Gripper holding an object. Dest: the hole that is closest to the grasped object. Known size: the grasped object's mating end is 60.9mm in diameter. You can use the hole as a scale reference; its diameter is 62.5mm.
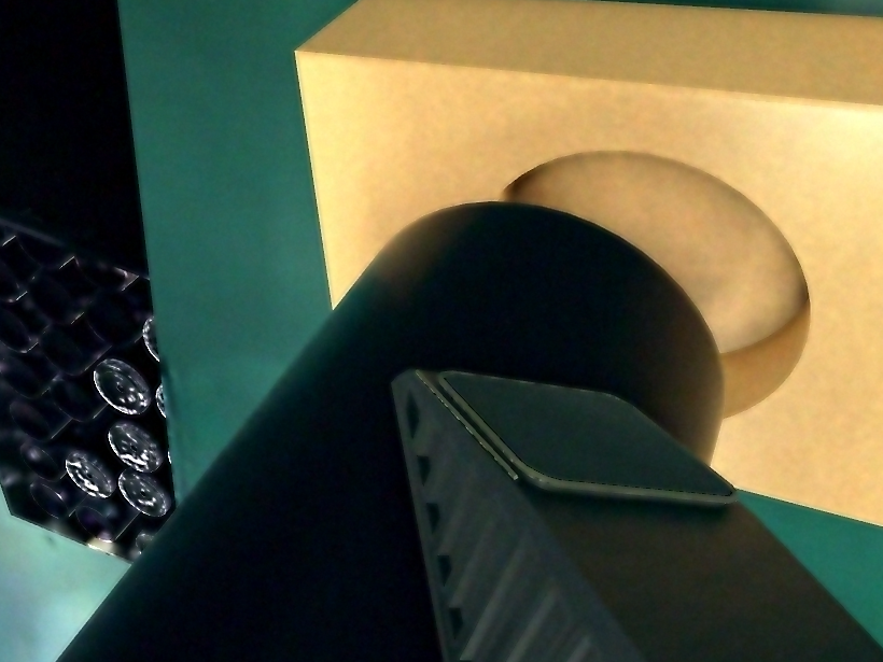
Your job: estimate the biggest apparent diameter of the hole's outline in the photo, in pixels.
347
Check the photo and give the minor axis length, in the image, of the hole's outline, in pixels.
264
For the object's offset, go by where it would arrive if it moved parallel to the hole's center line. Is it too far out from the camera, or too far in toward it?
Too far in toward the camera, 5.7 mm.
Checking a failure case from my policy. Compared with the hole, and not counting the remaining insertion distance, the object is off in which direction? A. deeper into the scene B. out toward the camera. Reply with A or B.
B
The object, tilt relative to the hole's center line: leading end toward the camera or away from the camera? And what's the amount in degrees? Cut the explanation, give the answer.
0°
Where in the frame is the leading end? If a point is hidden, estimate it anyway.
(530, 359)
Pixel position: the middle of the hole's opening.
(628, 298)
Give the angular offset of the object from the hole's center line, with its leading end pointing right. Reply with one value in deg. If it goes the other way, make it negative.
0
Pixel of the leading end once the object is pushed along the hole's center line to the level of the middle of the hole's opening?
(586, 253)
